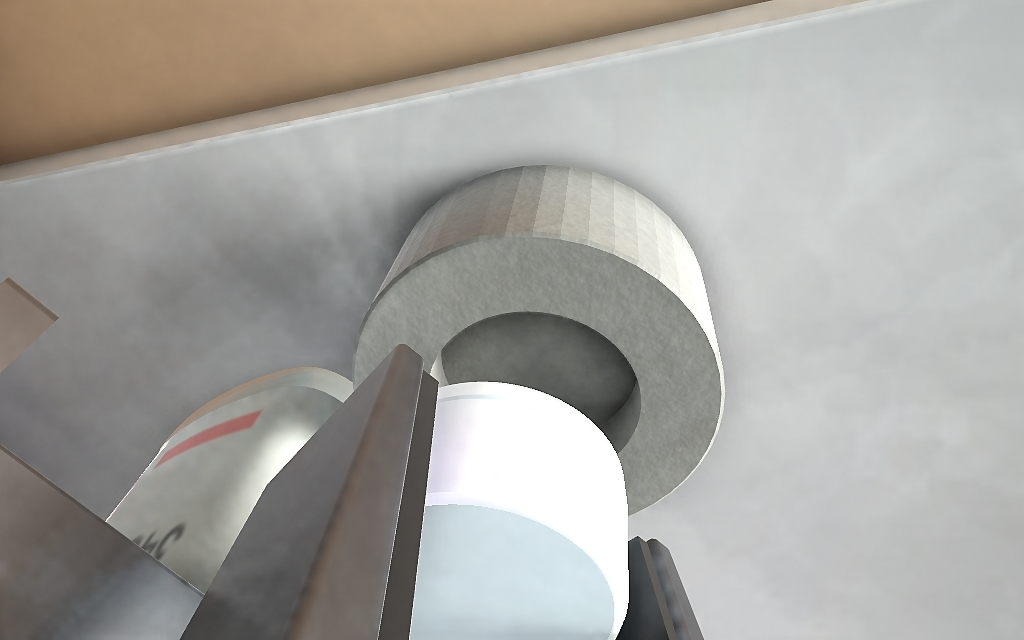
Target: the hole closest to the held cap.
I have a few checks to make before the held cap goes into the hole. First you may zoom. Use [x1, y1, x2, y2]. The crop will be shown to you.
[150, 30, 760, 640]
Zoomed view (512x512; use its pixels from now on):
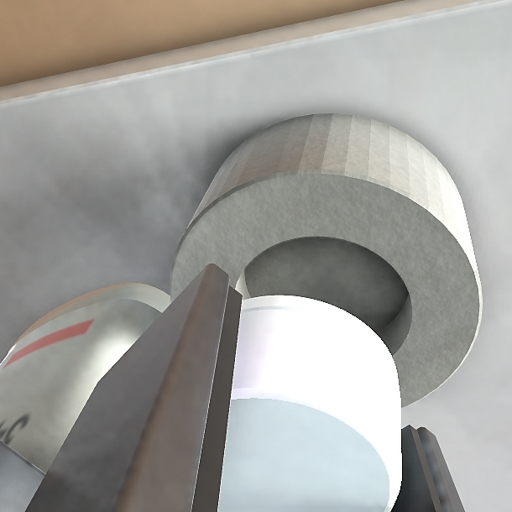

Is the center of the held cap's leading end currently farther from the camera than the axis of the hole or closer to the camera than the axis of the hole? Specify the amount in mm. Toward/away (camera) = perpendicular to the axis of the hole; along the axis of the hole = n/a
6.5 mm closer

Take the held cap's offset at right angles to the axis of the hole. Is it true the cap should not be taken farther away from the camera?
No

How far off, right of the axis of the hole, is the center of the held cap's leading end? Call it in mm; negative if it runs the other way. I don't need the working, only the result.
-3.9

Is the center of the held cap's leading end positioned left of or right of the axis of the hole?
left
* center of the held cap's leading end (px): [289, 381]
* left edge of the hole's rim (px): [233, 298]
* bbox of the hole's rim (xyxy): [233, 236, 411, 378]
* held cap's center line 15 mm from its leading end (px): [277, 451]
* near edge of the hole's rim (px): [334, 237]
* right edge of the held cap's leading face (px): [396, 399]
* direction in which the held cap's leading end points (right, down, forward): [0.11, -0.52, 0.85]
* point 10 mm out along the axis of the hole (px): [317, 343]
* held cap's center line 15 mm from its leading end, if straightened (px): [276, 452]
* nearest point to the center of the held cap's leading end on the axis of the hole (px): [307, 411]
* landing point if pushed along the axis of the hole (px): [307, 285]
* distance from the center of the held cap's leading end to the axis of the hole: 7.6 mm
